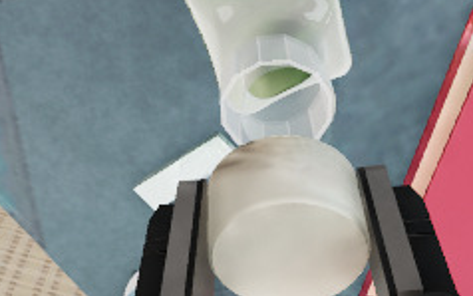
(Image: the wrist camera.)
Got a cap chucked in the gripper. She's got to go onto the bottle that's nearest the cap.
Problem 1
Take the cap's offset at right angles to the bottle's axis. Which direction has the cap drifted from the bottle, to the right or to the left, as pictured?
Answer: It has drifted to the left.
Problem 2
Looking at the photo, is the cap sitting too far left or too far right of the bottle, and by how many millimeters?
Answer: Too far left, 1.0 mm
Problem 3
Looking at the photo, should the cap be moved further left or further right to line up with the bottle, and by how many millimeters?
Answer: Further right, 1.0 mm
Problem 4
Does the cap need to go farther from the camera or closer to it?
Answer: Closer to the camera, by 9.5 mm.
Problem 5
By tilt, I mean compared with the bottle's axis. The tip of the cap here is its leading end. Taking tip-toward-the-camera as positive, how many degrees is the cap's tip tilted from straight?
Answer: 6.6 degrees
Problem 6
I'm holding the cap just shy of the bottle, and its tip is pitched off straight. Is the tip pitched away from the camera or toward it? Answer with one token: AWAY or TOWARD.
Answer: TOWARD
